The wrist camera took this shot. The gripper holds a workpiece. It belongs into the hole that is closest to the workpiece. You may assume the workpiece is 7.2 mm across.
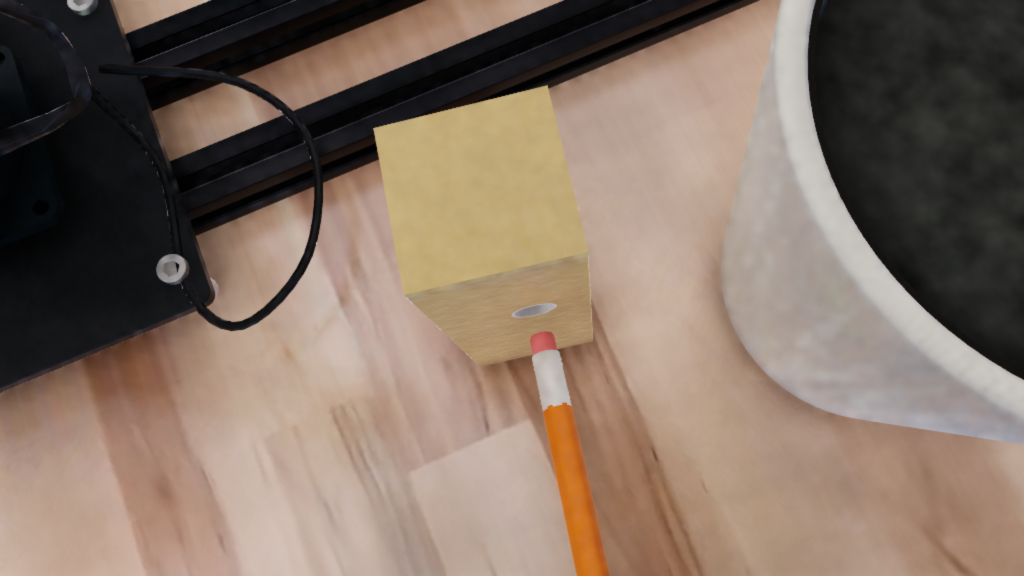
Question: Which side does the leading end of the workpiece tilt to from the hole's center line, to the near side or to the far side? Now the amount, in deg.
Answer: Far side, 9.9 deg
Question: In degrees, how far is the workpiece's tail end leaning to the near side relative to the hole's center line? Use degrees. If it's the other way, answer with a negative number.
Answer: 9.9
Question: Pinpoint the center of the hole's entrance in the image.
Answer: (534, 310)
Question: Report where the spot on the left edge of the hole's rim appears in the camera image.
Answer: (513, 315)
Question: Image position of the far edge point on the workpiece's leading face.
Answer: (542, 339)
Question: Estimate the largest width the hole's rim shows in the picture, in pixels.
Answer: 42 px
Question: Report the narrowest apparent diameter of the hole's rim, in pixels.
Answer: 9 px
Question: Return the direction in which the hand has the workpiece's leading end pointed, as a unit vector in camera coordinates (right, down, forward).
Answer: [-0.18, -0.89, 0.41]
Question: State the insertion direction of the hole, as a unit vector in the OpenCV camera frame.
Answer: [-0.21, -0.95, 0.25]
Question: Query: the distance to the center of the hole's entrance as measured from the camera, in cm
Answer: 19.9 cm
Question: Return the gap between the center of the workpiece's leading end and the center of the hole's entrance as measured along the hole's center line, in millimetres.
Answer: 6.5 mm
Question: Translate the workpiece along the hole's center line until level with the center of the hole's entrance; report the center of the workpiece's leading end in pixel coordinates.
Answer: (535, 309)
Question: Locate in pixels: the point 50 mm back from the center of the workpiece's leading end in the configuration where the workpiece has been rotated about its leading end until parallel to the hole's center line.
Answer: (587, 540)
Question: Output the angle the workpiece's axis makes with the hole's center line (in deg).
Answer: 9.9 deg
